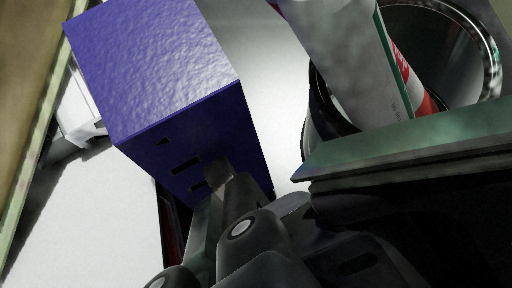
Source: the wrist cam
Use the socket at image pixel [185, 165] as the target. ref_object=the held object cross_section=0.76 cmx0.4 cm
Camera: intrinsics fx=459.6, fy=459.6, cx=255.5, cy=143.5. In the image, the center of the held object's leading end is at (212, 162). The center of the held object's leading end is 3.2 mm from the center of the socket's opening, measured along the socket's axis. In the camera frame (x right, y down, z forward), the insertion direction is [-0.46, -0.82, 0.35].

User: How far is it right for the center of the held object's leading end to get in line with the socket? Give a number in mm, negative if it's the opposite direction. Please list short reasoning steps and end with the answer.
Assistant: Leading end at (212, 162), socket at (185, 165)
Gap along the axis ≈ 3.2 mm
Pushed straight in, it lands at (207, 152)
Its miss has a component of 25.7 px right
Scale that way ≈ 3.57 px/mm
Offset = 25.7 / 3.57 = 7.2 mm
Final answer: -7.2
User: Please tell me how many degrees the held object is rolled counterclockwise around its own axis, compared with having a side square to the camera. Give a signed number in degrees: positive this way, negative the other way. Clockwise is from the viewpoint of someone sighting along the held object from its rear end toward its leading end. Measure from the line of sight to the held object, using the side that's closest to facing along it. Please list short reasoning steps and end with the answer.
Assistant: Across its leading end, its midline runs from (202, 169) to (222, 154)
Square to the camera, that would run from (200, 169) to (223, 155)
So it's rolled about 21° counterclockwise
Final answer: +21
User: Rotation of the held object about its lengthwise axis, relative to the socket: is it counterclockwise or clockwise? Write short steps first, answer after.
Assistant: Across its leading end, its midline runs from (202, 169) to (222, 154)
Matched to the socket, that would run from (200, 169) to (223, 155)
So it's rolled about 20° counterclockwise
Final answer: Counterclockwise
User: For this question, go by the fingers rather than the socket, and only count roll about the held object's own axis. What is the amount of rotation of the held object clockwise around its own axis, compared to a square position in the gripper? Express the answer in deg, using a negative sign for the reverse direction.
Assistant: -9
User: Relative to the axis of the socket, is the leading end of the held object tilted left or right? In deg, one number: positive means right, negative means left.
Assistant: -5
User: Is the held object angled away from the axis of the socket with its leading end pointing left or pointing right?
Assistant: Left
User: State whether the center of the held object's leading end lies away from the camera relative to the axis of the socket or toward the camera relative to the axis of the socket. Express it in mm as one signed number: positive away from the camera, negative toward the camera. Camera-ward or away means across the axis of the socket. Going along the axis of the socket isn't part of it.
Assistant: -1.3
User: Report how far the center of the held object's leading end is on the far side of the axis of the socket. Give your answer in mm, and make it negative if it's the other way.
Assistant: -1.3
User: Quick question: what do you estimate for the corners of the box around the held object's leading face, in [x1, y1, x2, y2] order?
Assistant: [199, 154, 225, 170]
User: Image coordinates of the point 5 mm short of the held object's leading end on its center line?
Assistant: (221, 177)
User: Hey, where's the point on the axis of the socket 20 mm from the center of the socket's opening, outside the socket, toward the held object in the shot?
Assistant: (215, 228)
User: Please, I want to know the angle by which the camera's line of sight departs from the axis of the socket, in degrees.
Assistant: 68°
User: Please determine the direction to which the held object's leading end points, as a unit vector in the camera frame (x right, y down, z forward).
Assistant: [-0.53, -0.82, 0.20]
